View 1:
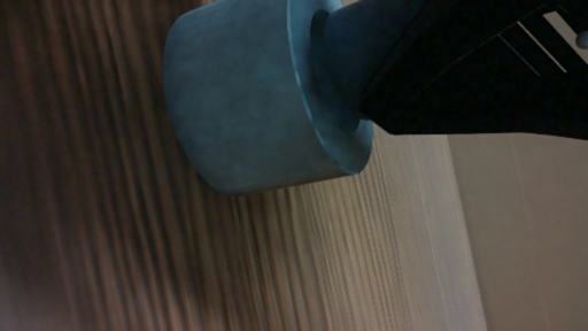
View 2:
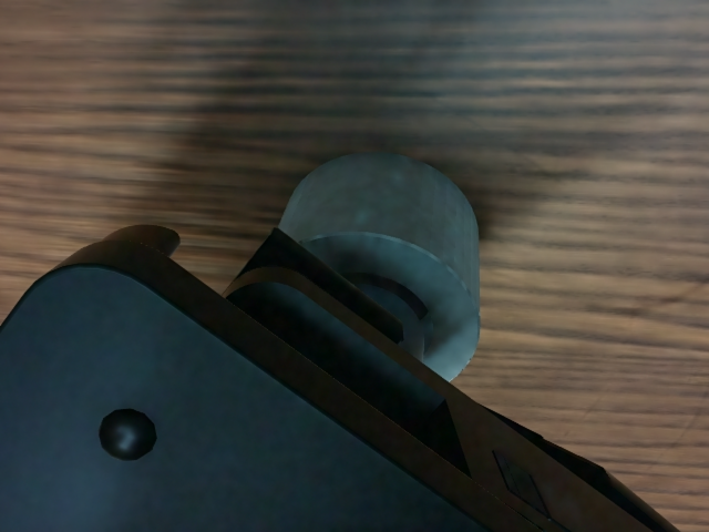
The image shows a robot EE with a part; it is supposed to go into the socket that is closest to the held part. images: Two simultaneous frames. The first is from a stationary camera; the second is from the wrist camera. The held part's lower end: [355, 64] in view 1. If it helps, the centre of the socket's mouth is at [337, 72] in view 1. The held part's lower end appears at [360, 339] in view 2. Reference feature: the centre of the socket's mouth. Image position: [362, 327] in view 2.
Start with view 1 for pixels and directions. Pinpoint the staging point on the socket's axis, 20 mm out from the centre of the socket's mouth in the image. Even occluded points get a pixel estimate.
[404, 53]

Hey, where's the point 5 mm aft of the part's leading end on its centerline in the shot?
[371, 59]

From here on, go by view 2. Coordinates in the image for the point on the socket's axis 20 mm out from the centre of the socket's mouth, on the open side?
[351, 385]

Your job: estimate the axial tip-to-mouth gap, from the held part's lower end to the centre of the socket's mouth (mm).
6.3

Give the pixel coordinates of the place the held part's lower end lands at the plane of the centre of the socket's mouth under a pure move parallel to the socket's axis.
[363, 322]

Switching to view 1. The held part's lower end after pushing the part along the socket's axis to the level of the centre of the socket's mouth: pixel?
[335, 70]

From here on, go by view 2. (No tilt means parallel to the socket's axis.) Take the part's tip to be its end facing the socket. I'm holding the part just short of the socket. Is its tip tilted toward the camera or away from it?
Away from the camera.

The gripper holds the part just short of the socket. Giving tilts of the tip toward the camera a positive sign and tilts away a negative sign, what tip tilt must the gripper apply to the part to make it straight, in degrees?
+11°

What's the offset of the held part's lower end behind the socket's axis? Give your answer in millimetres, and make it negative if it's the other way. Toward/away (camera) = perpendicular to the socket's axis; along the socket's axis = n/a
-1.8

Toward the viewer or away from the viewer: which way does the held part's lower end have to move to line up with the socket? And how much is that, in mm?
1.8 mm away
